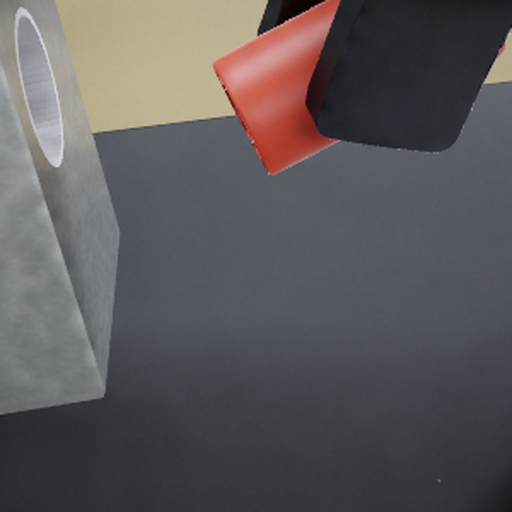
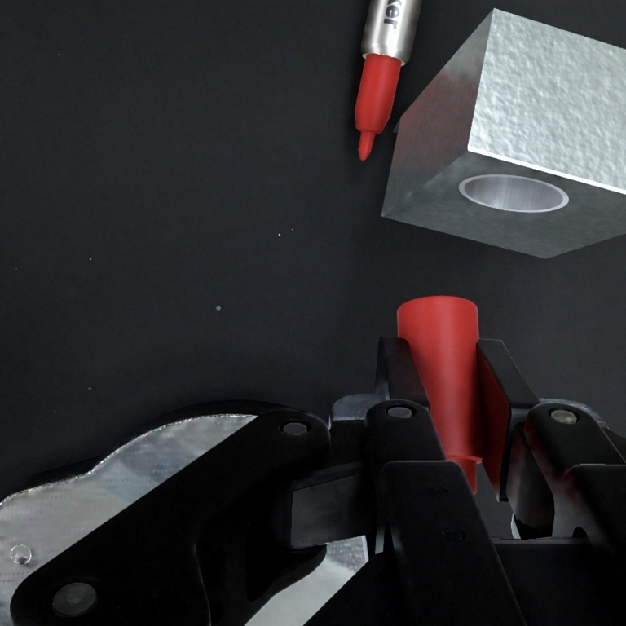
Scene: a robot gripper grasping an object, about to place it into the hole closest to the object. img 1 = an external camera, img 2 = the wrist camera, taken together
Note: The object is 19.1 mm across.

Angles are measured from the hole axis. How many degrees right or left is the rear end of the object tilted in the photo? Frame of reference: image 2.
13° right.

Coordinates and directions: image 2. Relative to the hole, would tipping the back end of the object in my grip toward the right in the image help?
No

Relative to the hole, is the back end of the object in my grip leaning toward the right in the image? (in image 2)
Yes

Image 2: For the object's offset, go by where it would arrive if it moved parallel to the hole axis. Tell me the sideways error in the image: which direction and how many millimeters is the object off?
Left, 13 mm

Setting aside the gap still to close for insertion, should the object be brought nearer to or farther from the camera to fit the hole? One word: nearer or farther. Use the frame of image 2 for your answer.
nearer

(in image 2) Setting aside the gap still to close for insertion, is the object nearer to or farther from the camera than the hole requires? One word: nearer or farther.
farther

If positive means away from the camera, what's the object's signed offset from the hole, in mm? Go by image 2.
+4 mm

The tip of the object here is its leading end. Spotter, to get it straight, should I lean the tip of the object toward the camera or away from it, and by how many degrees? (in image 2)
Toward the camera, 10°
